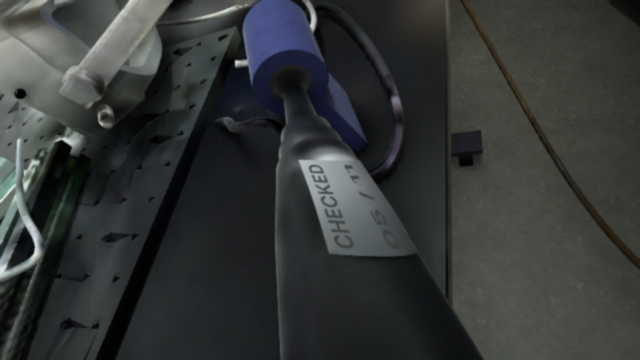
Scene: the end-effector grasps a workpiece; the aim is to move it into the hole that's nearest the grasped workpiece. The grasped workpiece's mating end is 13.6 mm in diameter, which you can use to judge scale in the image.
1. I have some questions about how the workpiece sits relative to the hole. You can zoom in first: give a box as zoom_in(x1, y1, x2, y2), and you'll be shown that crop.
zoom_in(220, 40, 370, 190)
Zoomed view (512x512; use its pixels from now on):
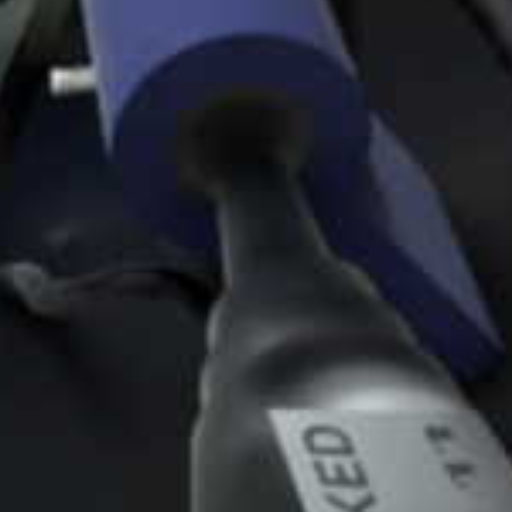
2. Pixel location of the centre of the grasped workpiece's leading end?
(254, 187)
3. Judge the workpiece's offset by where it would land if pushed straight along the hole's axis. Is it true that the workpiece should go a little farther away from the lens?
No
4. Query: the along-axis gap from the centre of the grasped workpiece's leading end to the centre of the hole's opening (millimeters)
1.2
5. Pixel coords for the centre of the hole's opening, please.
(243, 152)
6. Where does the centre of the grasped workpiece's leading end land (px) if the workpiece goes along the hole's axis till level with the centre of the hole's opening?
(252, 181)
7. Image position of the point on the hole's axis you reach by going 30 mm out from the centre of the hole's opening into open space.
(287, 309)
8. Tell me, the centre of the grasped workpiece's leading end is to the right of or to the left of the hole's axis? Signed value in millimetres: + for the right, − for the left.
0.2
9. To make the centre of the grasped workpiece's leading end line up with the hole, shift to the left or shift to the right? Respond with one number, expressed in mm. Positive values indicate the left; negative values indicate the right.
0.2
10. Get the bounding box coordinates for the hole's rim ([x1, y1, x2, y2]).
[181, 98, 304, 203]
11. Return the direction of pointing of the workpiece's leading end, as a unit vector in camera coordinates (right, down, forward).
[-0.21, -0.70, 0.69]
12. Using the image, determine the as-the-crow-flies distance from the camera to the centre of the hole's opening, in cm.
17.0 cm
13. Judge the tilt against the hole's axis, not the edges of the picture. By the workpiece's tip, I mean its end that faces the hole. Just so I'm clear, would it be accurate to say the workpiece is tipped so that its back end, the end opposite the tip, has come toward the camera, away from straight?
Yes
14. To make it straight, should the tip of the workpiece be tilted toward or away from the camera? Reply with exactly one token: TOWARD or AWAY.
TOWARD
